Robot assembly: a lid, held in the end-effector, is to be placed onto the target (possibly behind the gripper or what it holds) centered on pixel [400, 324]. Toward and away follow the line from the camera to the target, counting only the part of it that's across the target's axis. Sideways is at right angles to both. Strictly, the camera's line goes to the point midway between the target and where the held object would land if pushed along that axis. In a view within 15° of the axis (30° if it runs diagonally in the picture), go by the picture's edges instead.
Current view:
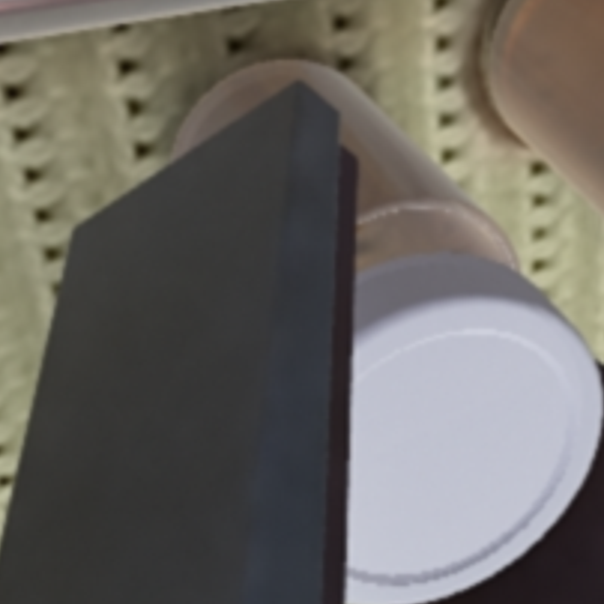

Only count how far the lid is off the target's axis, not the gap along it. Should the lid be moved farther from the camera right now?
Yes
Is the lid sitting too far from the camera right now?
No
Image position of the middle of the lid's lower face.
[405, 415]
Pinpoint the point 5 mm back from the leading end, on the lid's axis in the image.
[437, 458]
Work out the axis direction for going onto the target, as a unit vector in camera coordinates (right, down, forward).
[-0.40, -0.54, 0.74]
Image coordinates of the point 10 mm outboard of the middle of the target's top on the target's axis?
[453, 393]
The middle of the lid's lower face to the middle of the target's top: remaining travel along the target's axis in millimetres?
16.9 mm
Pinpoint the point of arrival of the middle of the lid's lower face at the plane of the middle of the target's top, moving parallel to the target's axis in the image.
[317, 290]
